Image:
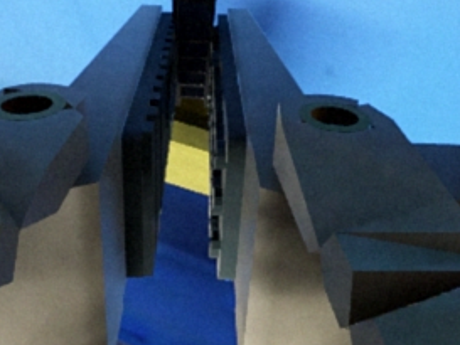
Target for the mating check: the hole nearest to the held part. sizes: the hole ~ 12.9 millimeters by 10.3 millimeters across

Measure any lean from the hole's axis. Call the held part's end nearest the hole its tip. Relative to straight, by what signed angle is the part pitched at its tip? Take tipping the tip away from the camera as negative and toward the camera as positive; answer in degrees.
+2°

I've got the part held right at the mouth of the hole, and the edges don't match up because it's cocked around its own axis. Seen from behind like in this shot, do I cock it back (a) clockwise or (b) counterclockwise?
a

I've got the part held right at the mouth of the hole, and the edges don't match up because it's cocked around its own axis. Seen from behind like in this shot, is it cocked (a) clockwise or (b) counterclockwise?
b

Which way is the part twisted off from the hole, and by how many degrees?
Counterclockwise, 14°
